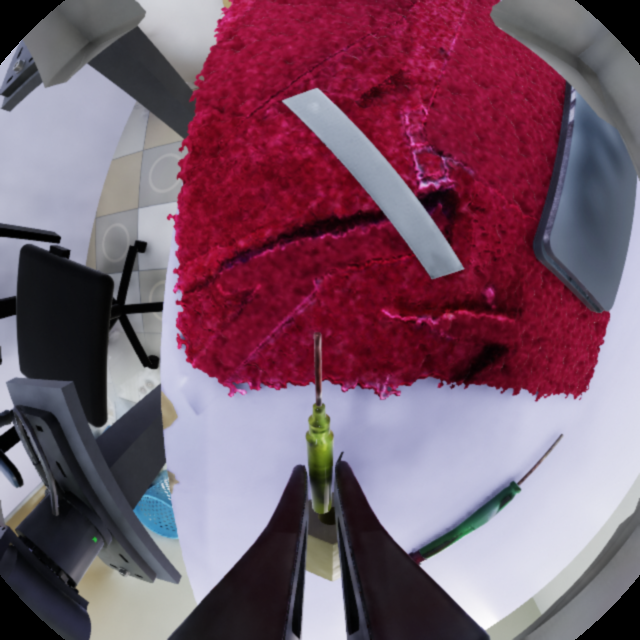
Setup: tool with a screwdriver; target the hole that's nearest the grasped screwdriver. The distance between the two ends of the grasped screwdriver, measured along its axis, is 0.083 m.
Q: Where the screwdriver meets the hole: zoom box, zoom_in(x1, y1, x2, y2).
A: zoom_in(260, 430, 400, 570)
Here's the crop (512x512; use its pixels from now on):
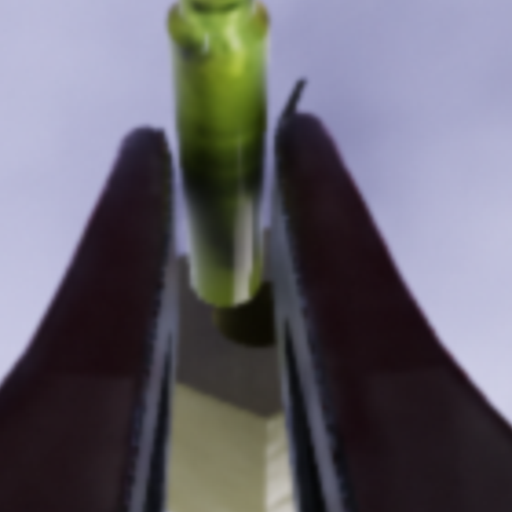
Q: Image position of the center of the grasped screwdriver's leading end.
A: (226, 280)
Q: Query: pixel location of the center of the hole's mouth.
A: (260, 314)
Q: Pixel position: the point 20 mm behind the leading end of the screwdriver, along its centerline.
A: (223, 191)
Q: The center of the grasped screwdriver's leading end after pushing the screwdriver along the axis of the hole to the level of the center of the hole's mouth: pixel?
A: (228, 341)
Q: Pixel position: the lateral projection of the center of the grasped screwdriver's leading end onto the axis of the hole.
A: (260, 252)
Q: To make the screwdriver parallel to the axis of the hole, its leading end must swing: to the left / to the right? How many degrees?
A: 0 degrees
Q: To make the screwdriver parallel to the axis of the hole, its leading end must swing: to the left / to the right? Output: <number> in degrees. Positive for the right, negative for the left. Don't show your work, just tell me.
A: 0
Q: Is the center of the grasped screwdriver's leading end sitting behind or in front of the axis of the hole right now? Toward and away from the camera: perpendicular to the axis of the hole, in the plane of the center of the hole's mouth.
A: In front
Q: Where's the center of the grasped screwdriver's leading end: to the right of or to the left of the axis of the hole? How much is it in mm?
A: 4 mm left
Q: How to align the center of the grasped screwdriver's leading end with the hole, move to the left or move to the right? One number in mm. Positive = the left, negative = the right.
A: -4
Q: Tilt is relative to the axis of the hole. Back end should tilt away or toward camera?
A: away
